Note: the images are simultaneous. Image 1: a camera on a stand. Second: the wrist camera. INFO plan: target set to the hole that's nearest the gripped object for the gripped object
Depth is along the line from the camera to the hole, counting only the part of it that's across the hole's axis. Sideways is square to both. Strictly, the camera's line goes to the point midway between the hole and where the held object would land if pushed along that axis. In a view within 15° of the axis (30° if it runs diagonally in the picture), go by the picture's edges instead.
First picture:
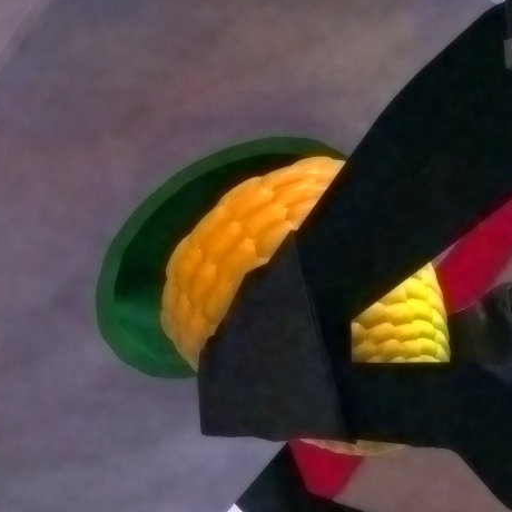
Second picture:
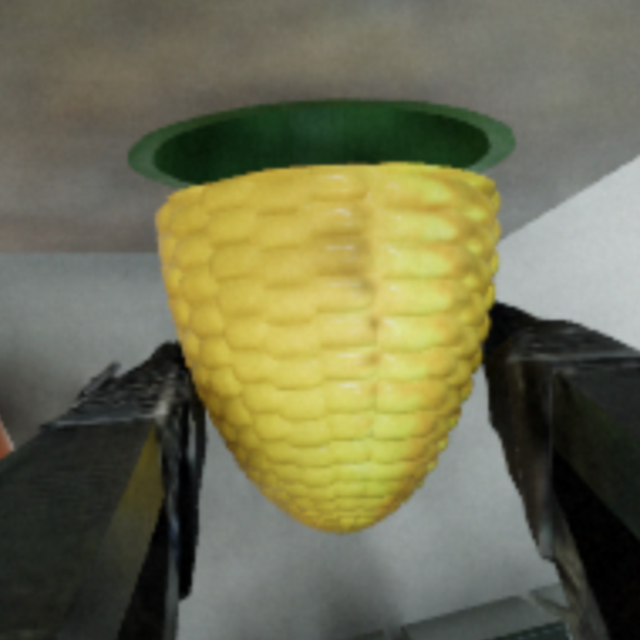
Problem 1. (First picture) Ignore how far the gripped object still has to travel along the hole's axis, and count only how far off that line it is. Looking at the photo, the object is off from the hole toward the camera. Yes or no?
Yes
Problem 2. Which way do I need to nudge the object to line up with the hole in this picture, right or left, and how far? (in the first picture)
Left, 4.9 mm
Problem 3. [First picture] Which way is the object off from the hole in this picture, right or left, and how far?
Right, 4.9 mm
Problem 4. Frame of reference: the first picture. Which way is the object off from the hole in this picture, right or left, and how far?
Right, 4.9 mm
